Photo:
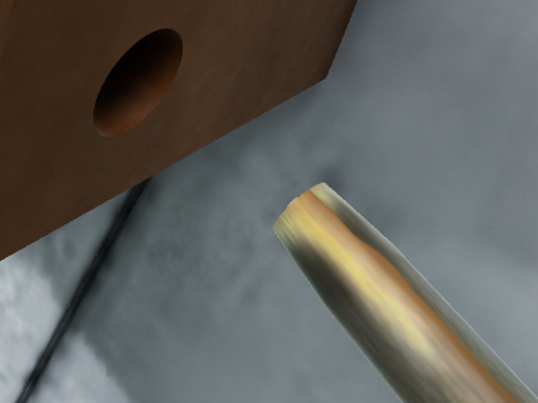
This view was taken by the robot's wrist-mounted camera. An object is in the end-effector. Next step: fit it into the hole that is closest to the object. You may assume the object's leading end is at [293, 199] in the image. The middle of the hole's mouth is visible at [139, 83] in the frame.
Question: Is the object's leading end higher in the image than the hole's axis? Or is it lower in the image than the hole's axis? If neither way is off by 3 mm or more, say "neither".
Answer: neither

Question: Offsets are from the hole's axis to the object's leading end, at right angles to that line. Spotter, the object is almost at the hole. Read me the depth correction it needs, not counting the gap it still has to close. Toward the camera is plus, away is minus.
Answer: +7.1 mm

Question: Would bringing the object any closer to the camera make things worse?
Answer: No

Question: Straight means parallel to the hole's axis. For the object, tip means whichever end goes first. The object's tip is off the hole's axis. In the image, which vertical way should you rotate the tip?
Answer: Down

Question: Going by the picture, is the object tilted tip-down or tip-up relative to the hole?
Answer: tip-up

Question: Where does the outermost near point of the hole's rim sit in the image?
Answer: [114, 65]

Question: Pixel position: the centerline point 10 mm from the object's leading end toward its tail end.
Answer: [375, 294]

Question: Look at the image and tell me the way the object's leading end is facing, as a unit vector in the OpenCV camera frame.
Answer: [-0.64, -0.71, 0.31]

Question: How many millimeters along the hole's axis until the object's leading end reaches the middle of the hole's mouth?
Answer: 13.7 mm

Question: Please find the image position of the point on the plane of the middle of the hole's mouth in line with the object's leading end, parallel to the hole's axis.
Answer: [168, 107]

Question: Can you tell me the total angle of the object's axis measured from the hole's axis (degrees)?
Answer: 13°
